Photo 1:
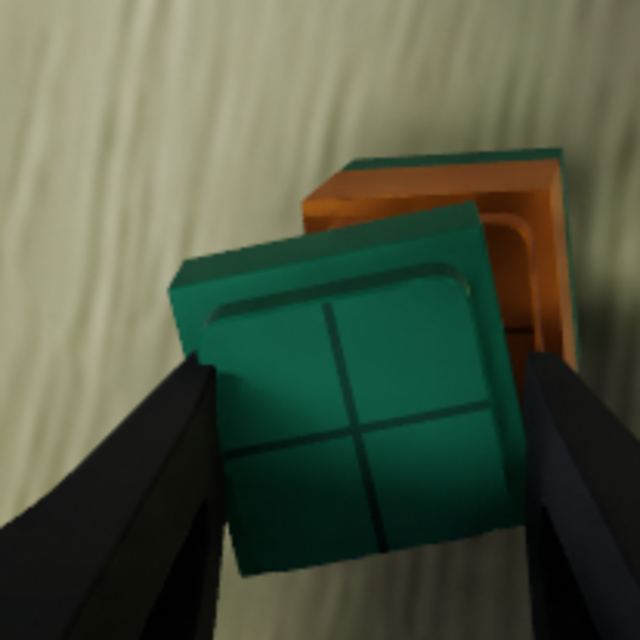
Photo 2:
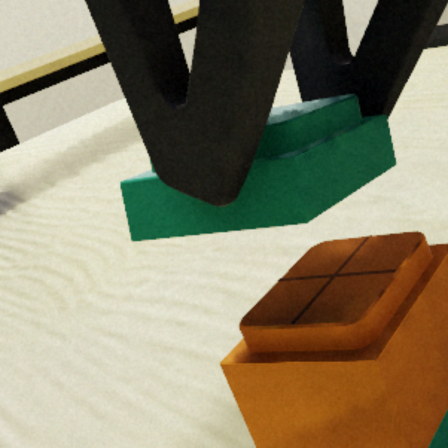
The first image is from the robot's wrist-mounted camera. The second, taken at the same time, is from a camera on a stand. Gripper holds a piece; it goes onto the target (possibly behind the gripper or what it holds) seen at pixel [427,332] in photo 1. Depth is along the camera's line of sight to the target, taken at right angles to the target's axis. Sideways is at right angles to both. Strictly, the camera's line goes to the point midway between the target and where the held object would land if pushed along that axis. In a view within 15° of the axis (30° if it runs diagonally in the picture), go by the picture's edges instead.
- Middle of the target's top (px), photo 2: [334, 275]
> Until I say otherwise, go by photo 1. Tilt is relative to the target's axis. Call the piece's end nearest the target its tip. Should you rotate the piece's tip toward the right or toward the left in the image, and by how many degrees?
Toward the right, 11°
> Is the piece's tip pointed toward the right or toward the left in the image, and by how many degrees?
Toward the left, 11°
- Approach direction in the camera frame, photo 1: [0.23, -0.13, 0.96]
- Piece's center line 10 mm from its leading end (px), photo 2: [262, 141]
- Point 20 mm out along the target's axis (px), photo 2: [293, 173]
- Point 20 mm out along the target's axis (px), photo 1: [395, 396]
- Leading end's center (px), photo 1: [359, 369]
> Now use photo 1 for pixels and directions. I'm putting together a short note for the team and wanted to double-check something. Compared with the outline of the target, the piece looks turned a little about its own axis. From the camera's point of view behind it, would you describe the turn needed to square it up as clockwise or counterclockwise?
Clockwise
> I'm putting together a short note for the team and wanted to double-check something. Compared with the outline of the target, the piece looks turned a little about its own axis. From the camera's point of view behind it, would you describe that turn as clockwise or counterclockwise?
Counterclockwise
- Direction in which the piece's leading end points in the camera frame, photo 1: [0.03, -0.16, 0.99]
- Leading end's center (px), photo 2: [274, 200]
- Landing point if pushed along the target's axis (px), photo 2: [311, 291]
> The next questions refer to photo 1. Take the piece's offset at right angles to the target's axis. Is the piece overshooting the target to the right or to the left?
left
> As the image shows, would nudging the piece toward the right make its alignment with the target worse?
No
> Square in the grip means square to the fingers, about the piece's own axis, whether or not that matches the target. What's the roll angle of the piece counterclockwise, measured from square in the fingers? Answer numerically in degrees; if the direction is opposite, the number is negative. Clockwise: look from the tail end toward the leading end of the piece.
12
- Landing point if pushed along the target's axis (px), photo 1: [391, 316]
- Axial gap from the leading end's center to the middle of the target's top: 17.5 mm
